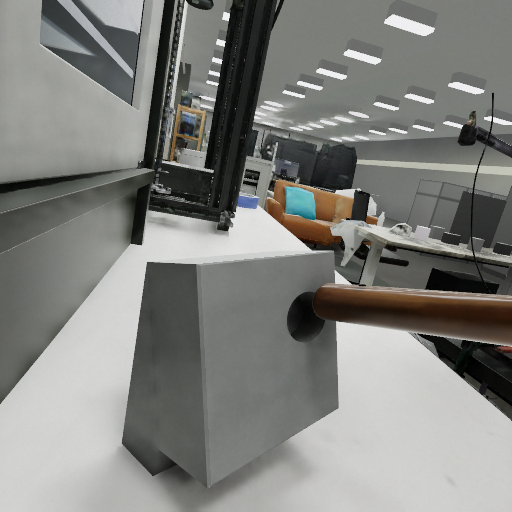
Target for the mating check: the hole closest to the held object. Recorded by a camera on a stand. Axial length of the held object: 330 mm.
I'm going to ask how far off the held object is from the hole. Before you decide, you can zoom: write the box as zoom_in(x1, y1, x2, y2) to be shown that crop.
zoom_in(260, 180, 500, 420)
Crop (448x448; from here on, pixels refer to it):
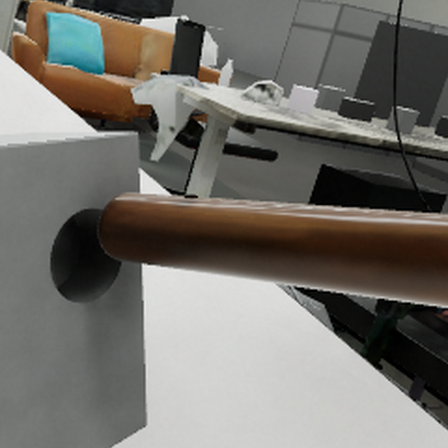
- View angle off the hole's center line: 52°
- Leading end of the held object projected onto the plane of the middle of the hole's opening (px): (106, 224)
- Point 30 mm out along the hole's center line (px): (242, 281)

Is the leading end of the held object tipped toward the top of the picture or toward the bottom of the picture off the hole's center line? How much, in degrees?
1° down

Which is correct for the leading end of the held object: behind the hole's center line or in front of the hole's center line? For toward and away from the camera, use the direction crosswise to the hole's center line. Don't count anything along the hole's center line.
Behind
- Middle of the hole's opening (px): (88, 255)

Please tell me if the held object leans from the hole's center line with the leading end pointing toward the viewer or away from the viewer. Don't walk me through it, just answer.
Toward

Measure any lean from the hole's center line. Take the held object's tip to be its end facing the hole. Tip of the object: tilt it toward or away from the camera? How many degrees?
Away, 3°
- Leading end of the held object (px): (116, 225)
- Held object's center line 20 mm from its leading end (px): (217, 236)
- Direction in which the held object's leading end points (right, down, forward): [-0.73, -0.01, 0.69]
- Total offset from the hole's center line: 7.5 mm
